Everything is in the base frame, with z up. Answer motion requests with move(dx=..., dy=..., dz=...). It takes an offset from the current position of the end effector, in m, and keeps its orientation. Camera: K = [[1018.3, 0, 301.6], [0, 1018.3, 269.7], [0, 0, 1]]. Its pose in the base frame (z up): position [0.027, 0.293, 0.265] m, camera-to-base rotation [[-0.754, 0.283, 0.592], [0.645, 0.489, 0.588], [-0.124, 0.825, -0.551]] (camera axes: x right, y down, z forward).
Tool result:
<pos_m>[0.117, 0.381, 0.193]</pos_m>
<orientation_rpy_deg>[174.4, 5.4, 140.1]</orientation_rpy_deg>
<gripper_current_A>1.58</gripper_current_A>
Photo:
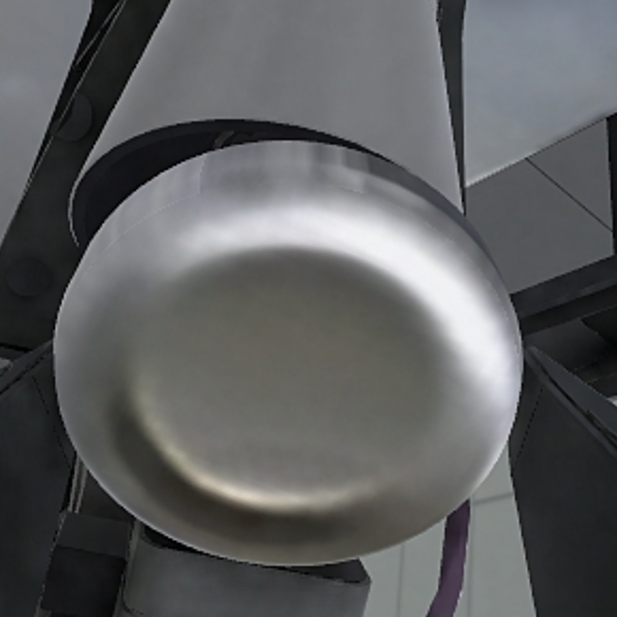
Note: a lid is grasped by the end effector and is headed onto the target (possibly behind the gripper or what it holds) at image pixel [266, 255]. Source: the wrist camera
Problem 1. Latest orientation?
[174.4, 5.4, 140.1]
